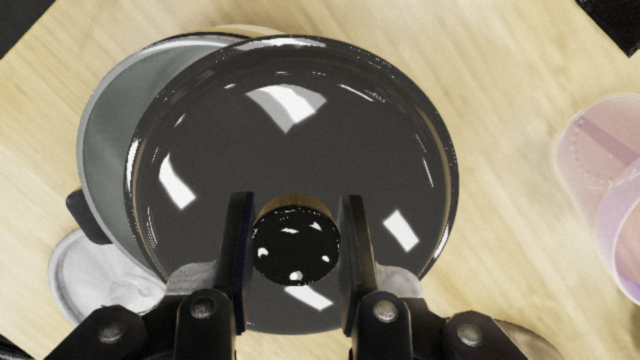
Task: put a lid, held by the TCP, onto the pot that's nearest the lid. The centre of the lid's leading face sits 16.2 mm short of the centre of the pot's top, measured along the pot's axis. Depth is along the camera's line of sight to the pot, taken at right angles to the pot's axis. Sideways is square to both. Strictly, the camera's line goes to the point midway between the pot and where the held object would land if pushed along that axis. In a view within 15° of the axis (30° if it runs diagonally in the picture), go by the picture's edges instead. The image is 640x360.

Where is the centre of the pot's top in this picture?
(223, 193)
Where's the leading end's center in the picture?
(294, 206)
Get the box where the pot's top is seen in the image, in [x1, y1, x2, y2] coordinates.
[74, 38, 374, 305]
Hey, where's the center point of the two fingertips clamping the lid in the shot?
(295, 213)
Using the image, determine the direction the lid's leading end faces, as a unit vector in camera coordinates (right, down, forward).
[-0.05, -0.41, 0.91]
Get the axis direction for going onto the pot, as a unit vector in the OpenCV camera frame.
[0.07, -0.47, 0.88]
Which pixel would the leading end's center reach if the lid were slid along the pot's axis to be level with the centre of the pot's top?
(299, 185)
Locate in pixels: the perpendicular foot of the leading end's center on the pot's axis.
(212, 214)
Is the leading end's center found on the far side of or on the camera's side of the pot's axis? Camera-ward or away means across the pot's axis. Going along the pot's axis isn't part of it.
Camera's side
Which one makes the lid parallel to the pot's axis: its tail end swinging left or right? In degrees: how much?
Left, 5 degrees
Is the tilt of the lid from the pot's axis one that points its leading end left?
Yes
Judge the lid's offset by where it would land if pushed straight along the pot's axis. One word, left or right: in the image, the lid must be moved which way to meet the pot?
left
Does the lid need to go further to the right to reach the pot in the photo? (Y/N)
N
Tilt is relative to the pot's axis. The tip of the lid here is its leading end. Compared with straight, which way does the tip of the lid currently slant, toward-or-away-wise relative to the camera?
Away from the camera
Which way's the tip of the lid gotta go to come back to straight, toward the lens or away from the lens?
Toward
